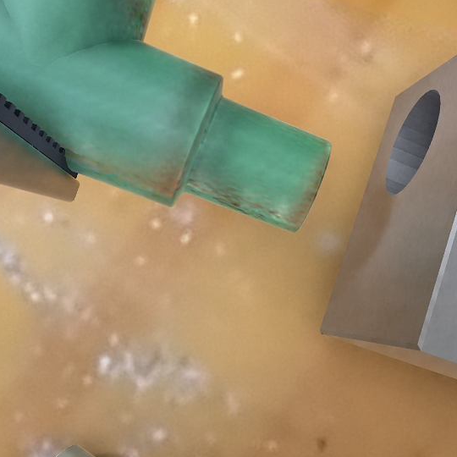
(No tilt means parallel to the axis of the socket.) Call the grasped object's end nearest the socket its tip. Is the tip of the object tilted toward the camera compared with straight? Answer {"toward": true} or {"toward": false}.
{"toward": true}
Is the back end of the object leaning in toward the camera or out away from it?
away
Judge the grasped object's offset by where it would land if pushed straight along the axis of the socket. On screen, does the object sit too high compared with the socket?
No
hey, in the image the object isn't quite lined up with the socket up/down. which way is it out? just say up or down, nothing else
down
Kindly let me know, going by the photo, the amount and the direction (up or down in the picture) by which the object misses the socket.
Down, 16.2 mm
